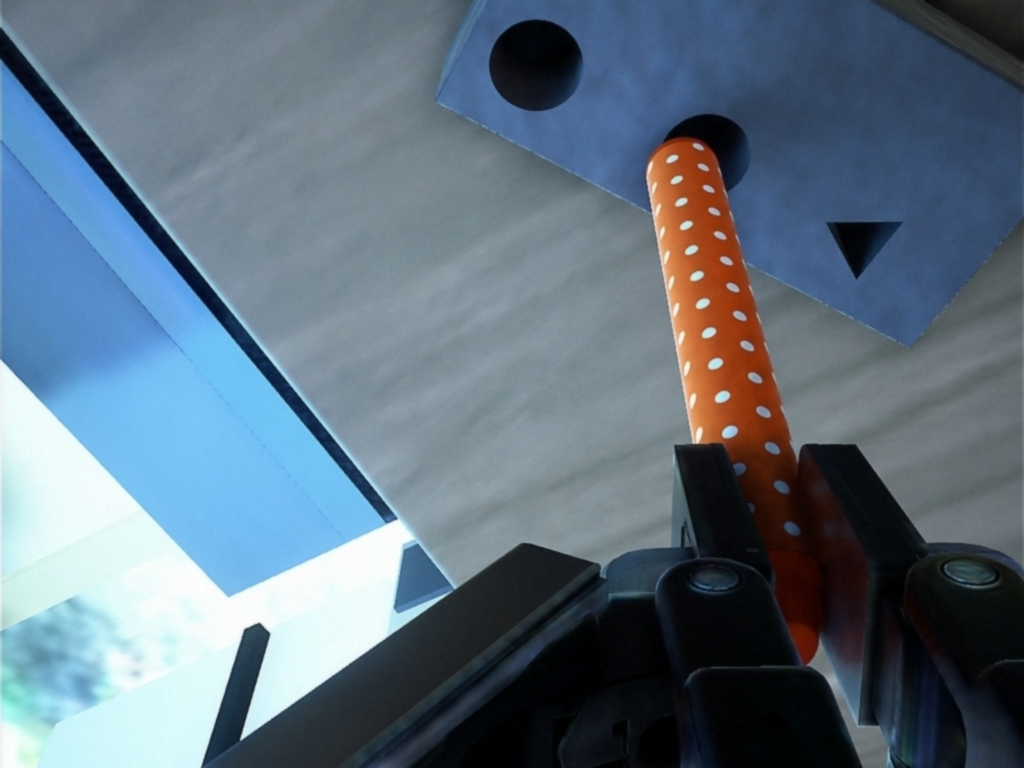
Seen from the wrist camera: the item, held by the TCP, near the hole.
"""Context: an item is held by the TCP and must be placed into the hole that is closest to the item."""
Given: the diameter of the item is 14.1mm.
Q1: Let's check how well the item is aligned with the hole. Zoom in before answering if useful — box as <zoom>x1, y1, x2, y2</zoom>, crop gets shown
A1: <zoom>540, 60, 870, 390</zoom>
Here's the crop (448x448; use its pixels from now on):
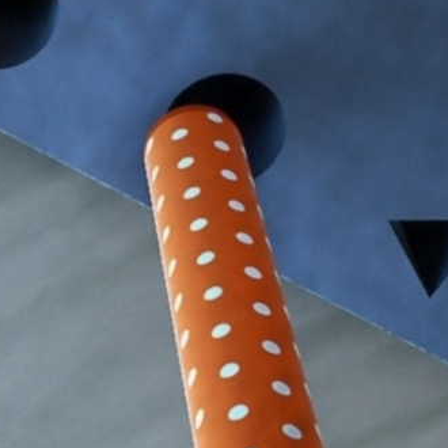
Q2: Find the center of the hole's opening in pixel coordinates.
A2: (223, 131)
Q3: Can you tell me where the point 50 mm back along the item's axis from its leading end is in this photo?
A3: (237, 356)
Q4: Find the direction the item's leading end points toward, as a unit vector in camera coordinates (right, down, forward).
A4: [-0.01, -0.65, 0.76]
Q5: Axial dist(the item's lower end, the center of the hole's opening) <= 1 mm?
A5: no
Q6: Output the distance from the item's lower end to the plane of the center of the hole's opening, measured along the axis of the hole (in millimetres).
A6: 6.4 mm
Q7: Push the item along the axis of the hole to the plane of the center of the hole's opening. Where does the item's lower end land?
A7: (188, 127)
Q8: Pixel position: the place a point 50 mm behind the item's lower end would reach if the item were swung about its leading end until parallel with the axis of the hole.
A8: (221, 317)
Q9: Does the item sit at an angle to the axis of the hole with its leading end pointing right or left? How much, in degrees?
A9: left, 1 deg
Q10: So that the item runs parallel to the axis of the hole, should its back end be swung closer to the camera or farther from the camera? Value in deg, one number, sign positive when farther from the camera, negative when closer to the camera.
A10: -7
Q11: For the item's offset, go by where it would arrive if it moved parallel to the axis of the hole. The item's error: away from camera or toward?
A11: Toward the camera.
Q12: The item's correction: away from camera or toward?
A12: Away from the camera.
